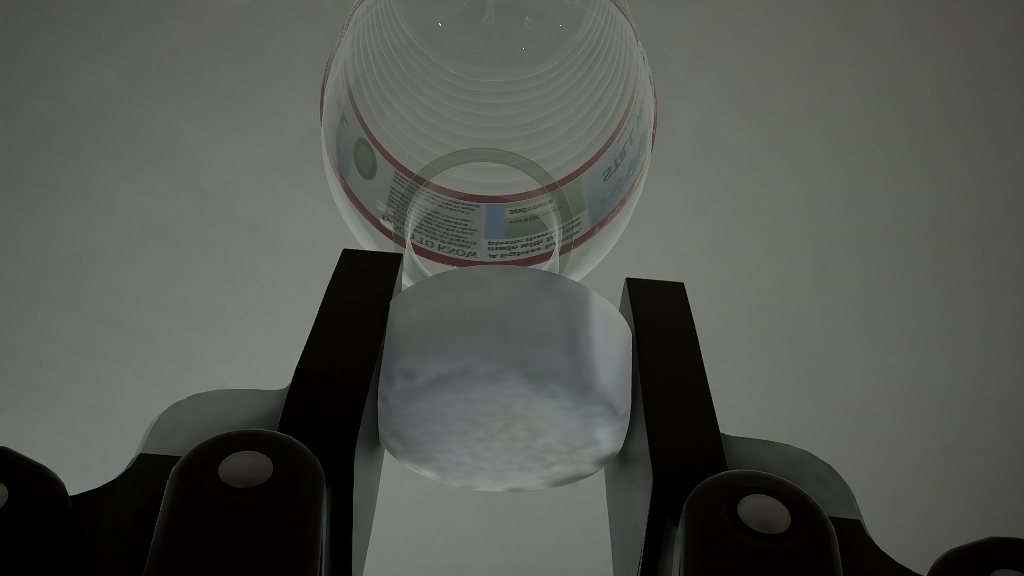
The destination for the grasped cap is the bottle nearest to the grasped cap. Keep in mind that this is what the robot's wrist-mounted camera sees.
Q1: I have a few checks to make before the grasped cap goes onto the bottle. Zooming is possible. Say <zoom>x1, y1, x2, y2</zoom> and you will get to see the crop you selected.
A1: <zoom>250, 6, 820, 576</zoom>
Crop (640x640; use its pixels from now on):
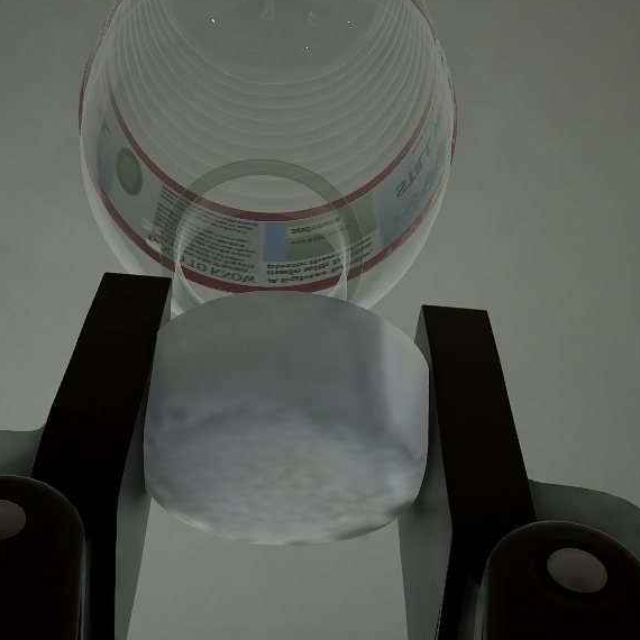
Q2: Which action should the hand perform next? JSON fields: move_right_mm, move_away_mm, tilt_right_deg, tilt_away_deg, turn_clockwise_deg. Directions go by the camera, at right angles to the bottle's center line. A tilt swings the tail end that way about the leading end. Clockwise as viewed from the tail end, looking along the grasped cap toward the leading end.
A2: {"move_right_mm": -3.2, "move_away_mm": 9.4, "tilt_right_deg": 2, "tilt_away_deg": -22, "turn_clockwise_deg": 0}
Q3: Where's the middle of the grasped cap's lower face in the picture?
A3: (285, 380)
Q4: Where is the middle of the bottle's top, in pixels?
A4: (260, 291)
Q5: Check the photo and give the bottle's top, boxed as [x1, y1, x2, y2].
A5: [172, 211, 347, 365]
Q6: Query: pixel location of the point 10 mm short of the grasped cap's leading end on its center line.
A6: (280, 467)
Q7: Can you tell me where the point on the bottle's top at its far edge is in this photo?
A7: (257, 366)
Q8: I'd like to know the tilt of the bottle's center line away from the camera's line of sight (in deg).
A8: 28.0 degrees
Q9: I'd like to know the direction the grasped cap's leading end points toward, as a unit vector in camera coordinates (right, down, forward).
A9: [0.05, -0.78, 0.62]
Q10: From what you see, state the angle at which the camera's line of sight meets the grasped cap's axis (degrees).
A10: 54.4 degrees
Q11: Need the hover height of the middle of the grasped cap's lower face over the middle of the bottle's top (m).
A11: 0.0362 m
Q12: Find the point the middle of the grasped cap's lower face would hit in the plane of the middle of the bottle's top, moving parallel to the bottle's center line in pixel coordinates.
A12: (287, 225)
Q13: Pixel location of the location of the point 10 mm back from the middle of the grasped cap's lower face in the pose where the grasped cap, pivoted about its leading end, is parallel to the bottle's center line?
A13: (285, 438)
